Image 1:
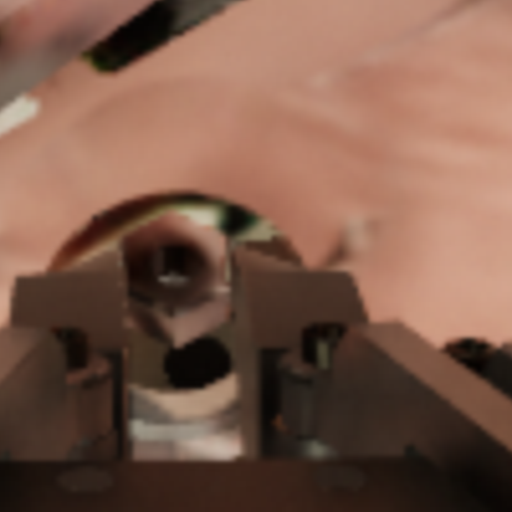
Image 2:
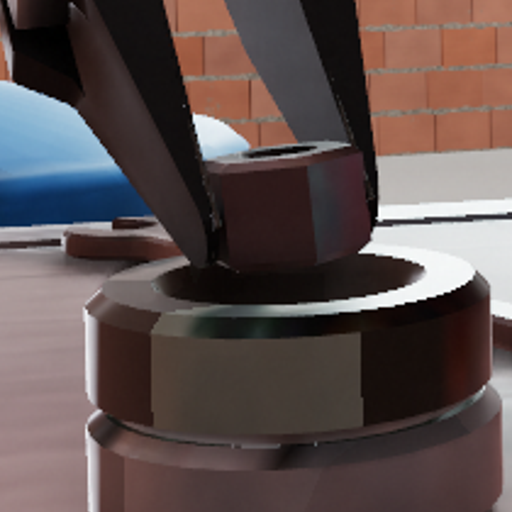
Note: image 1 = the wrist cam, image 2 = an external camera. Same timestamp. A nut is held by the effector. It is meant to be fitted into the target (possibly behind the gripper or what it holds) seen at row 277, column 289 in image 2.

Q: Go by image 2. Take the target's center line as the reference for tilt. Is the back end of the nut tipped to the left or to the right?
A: left
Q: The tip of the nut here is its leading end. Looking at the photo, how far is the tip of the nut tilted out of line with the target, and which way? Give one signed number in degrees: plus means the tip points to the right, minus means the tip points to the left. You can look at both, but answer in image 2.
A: 5°
